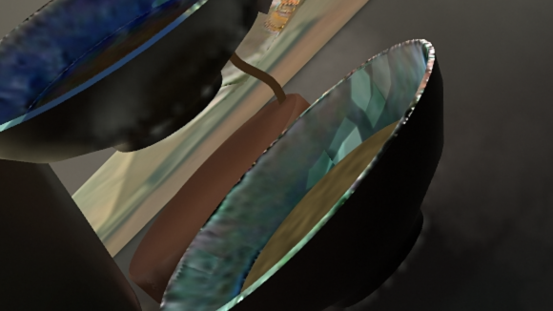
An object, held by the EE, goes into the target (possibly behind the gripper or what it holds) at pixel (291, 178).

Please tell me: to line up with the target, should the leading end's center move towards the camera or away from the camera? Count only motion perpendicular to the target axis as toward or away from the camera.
towards
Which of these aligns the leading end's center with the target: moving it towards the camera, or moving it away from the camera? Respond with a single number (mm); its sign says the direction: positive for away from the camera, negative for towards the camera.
-13.4
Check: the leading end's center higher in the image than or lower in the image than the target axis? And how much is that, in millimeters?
7.5 mm lower
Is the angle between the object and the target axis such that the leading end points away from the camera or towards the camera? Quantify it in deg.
13° away
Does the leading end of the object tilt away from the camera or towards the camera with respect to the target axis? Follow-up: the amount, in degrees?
13° away
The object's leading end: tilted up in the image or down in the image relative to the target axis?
down
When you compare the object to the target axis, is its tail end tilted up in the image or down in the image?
up
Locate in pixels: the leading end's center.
(168, 110)
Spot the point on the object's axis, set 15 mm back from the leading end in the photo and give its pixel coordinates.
(130, 57)
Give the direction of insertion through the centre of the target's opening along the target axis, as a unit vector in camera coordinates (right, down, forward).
[0.71, 0.68, 0.21]
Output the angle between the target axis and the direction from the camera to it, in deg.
77
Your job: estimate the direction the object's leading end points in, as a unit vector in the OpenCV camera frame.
[0.49, 0.78, 0.40]
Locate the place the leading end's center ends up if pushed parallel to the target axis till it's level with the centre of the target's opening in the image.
(259, 194)
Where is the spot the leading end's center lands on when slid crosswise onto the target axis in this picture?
(196, 90)
